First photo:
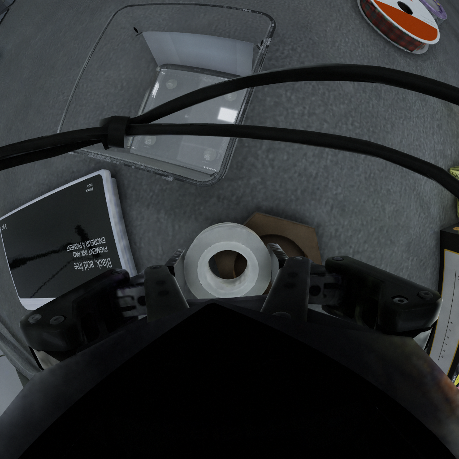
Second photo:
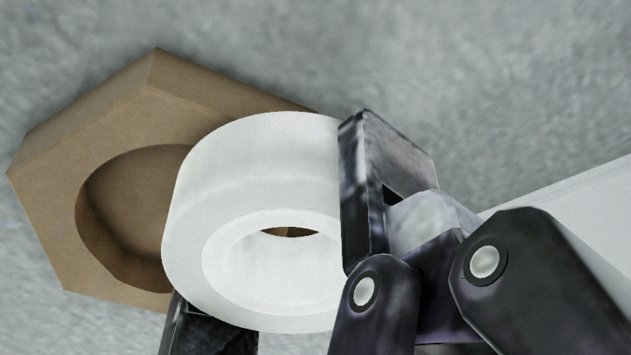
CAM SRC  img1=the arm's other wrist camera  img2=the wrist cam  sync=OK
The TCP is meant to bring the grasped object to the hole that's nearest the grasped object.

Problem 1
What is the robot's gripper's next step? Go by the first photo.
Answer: Swing the grasped object's back end 5° left, pivoting on its leading end. Move the grasped object 29.2 mm right and 12.0 mm to the far side. Then guide it straight in.
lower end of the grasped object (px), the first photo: [229, 261]
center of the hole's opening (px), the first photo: [272, 270]
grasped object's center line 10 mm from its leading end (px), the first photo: [229, 265]
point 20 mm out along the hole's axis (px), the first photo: [275, 280]
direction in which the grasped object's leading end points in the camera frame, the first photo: [-0.01, -0.16, 0.99]
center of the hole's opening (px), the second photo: [182, 228]
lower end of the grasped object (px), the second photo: [288, 203]
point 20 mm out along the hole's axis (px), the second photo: [173, 289]
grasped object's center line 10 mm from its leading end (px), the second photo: [287, 235]
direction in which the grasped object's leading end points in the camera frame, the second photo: [0.00, -0.69, 0.72]
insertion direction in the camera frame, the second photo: [-0.08, -0.65, 0.75]
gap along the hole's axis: 8.2 mm
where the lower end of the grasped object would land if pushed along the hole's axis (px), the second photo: [287, 180]
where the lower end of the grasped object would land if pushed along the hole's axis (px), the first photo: [230, 257]
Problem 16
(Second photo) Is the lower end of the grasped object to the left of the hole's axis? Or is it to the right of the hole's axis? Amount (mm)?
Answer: 25.8 mm right
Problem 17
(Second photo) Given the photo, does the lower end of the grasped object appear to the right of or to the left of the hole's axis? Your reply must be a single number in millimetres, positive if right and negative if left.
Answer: 25.8
